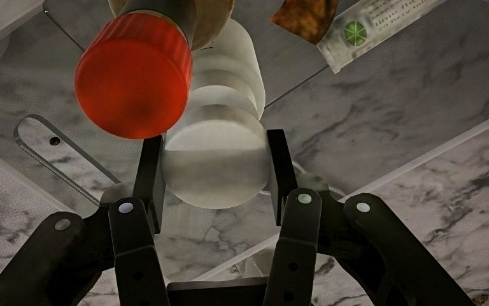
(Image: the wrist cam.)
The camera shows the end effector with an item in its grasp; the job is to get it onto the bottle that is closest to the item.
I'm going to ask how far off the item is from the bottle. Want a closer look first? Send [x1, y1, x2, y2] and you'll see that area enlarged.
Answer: [120, 20, 320, 220]
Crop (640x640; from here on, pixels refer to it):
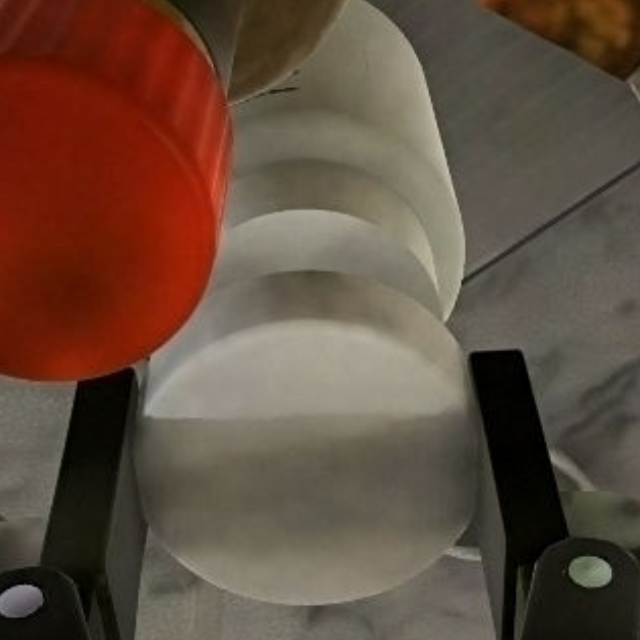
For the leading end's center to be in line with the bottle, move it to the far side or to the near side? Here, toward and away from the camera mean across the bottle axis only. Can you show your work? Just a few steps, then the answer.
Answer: Leading end at [309, 417], bottle at [308, 334]
Gap along the axis ≈ 17.0 mm
Pushed straight on, it lands at [308, 353]
Its miss has a component of 18.7 px to the far side
Scale that way ≈ 5.75 px/mm
Offset = 18.7 / 5.75 = 3.3 mm
Answer: near side
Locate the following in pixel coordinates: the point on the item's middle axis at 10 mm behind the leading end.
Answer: [310, 460]
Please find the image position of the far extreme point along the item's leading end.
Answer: [311, 547]
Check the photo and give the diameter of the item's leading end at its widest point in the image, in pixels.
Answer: 338 px
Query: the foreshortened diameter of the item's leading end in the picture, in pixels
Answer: 278 px
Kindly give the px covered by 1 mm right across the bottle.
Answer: 6.7
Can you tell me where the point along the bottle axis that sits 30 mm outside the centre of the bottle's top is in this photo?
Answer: [309, 453]
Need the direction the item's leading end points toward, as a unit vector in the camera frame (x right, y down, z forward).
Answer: [-0.07, -0.57, 0.82]
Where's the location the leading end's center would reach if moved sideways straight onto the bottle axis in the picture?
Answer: [309, 398]
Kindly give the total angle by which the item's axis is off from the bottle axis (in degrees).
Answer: 0 degrees
